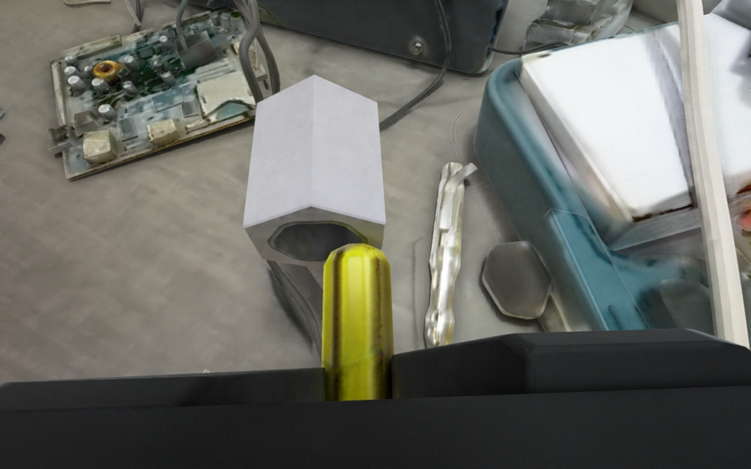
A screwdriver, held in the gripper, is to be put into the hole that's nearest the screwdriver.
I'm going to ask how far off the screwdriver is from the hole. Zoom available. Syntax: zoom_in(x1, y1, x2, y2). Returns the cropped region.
zoom_in(220, 190, 460, 430)
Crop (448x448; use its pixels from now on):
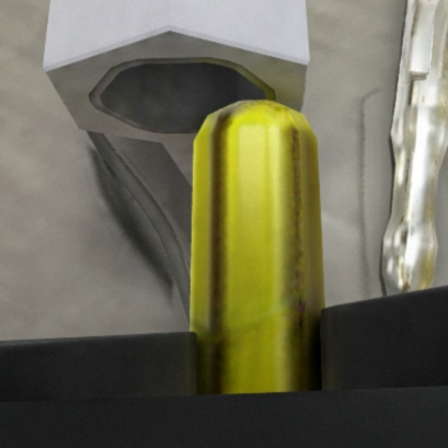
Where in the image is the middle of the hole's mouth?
[184, 99]
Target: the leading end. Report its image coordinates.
[254, 104]
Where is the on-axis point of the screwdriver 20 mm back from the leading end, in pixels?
[257, 233]
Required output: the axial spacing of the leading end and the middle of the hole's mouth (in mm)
1.1
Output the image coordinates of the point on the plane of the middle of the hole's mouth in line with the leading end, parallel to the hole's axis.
[253, 98]
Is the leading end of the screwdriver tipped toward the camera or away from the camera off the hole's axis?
toward
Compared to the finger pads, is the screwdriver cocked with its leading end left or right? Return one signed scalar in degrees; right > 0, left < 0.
-1
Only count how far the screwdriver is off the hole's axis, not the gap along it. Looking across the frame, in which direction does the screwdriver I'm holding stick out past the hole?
To the right.
